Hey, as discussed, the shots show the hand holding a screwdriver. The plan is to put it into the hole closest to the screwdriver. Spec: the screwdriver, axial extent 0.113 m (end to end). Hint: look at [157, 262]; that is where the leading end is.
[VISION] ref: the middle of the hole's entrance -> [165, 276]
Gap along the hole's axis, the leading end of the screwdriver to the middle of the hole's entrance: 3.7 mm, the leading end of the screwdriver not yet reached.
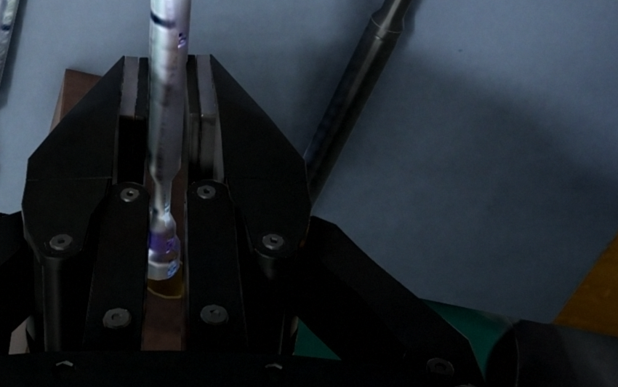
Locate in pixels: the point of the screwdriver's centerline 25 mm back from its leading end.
[160, 192]

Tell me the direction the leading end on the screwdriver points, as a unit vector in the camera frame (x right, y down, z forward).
[-0.07, 0.72, 0.69]

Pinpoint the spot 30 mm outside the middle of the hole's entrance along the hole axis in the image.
[201, 187]

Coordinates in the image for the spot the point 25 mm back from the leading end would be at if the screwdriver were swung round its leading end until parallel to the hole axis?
[186, 188]

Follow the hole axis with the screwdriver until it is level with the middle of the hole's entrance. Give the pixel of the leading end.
[153, 272]

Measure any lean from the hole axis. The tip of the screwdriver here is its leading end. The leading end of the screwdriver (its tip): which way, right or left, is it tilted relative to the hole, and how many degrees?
Right, 12°

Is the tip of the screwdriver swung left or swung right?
It's swung right.

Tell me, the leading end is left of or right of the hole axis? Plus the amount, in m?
Left, 0.003 m

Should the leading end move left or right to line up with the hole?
Right

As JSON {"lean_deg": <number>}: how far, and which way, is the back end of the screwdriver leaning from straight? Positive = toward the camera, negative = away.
{"lean_deg": 9}
